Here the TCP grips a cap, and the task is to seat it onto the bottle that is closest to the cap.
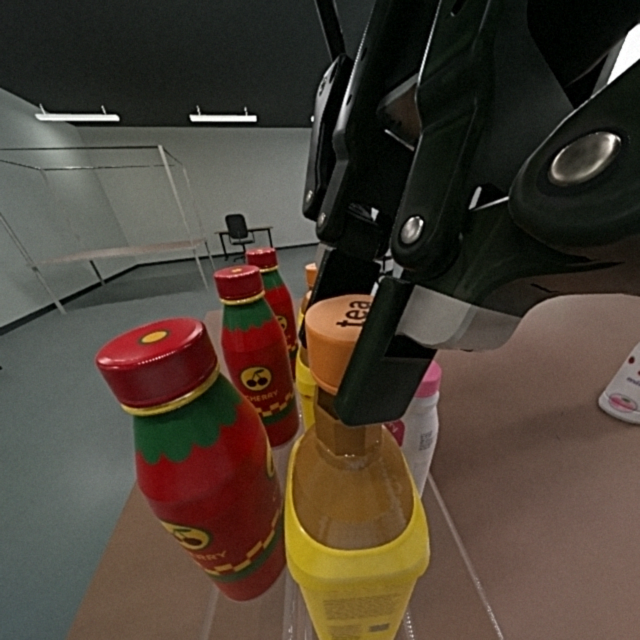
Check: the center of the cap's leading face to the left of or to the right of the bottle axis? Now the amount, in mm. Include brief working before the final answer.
Bottom at [354, 365], bottle at [347, 394]
Gap along the axis ≈ 10.3 mm
Pushed straight on, it lands at [354, 387]
Its miss has a component of 7.3 px right
Scale that way ≈ 2.76 px/mm
Offset = 7.3 / 2.76 = 2.6 mm
Final answer: Right, 2.6 mm
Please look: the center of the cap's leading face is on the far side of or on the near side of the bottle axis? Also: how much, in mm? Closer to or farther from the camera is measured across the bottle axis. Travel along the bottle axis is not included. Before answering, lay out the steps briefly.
Bottom at [354, 365], bottle at [347, 394]
Gap along the axis ≈ 10.3 mm
Pushed straight on, it lands at [354, 387]
Its miss has a component of 7.0 px to the far side
Scale that way ≈ 2.04 px/mm
Offset = 7.0 / 2.04 = 3.4 mm
Final answer: Far side, 3.4 mm
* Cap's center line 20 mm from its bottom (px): [353, 314]
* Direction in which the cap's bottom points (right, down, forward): [0.08, 0.88, 0.47]
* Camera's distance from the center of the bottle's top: 8.4 cm
